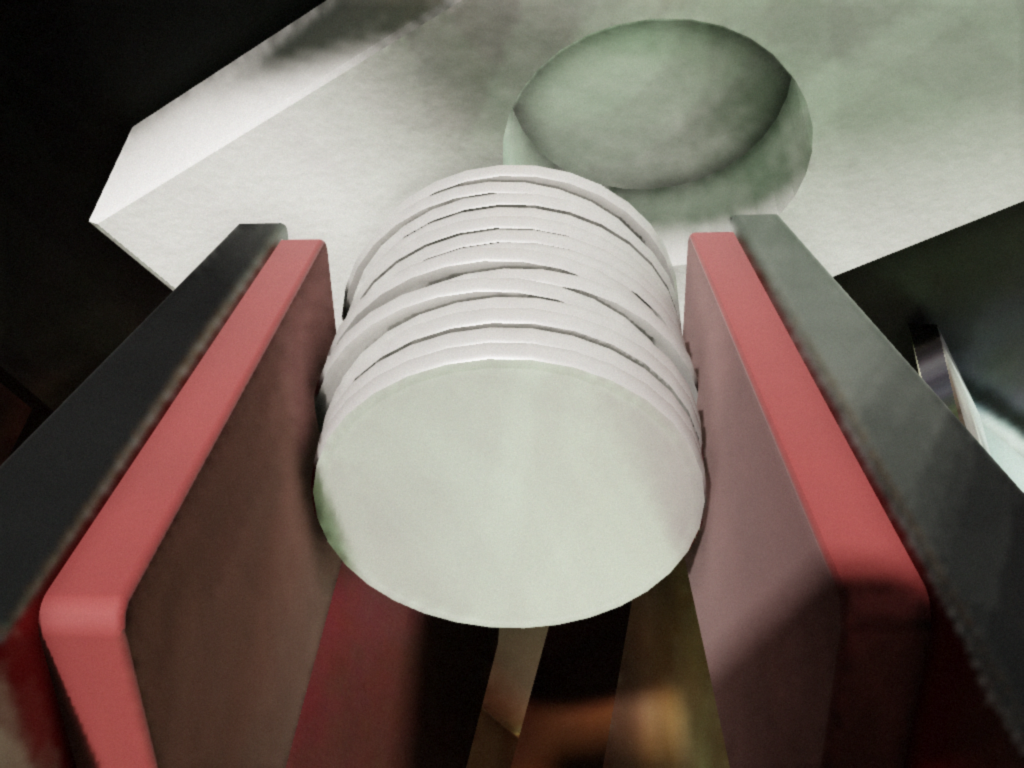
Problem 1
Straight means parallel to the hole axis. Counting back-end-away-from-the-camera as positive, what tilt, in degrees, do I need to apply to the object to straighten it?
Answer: 8 degrees

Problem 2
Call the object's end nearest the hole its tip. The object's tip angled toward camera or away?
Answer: away

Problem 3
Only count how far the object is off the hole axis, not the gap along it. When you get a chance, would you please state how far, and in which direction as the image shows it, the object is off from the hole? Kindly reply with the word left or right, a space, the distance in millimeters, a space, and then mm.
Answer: left 12.3 mm

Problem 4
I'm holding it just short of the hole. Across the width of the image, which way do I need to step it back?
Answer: To the right.

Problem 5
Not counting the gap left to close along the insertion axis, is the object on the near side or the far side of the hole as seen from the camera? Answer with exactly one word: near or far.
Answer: near

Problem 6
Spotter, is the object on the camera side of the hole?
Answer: Yes

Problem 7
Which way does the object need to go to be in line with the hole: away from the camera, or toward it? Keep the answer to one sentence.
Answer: It needs to go away from the camera.
